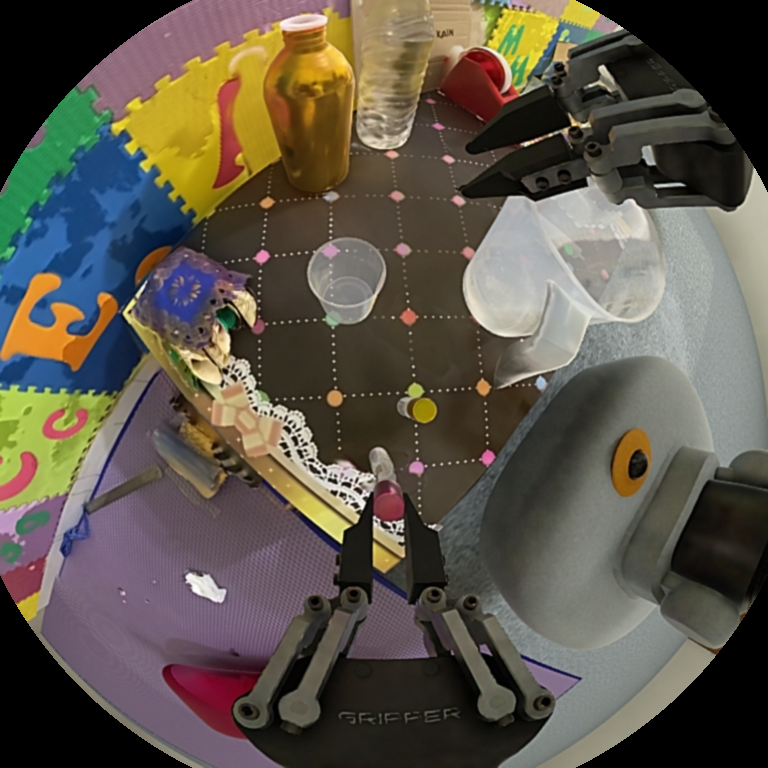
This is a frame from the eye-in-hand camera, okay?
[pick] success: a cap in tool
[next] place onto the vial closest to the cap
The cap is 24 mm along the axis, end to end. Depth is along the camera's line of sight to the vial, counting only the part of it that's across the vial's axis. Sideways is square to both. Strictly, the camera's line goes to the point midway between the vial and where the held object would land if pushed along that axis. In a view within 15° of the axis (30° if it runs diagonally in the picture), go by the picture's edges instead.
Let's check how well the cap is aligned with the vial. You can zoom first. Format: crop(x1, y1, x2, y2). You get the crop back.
crop(340, 440, 440, 540)
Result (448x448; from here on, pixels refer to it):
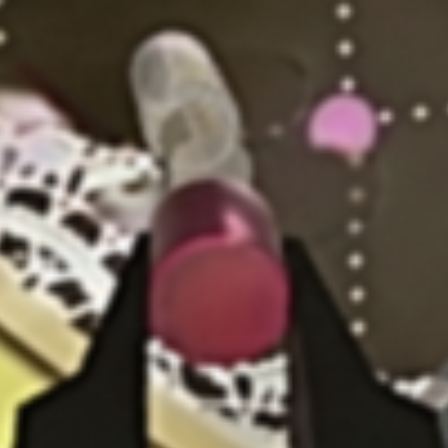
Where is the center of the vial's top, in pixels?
[210, 172]
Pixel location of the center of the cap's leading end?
[210, 238]
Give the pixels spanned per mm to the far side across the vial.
6.3
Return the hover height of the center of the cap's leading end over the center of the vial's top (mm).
29.6
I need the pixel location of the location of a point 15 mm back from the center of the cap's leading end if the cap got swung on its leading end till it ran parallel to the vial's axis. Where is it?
[224, 277]
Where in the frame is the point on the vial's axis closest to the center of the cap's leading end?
[235, 233]
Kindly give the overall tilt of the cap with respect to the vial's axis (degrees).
4
